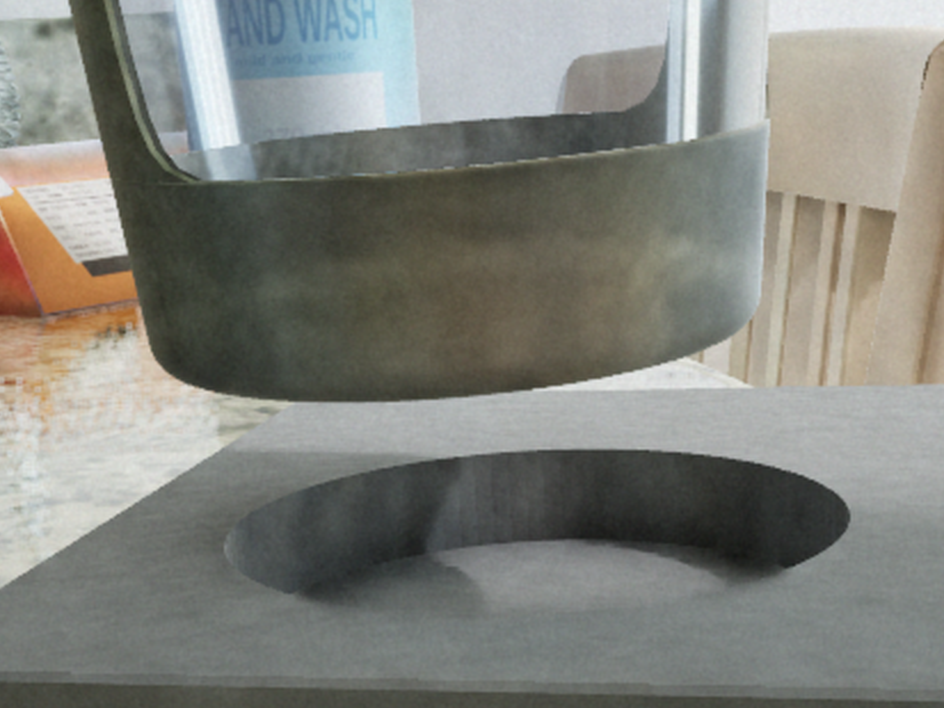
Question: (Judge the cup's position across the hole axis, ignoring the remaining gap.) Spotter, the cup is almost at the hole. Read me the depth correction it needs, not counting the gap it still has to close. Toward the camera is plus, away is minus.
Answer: +2.2 mm

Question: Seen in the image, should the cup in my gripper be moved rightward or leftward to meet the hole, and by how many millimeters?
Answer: Rightward, 7.8 mm

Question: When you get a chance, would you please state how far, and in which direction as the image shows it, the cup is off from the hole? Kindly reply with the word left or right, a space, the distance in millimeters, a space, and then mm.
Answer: left 7.8 mm

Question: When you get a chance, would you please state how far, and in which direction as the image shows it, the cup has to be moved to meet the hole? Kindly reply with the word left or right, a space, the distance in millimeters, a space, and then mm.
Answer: right 7.8 mm
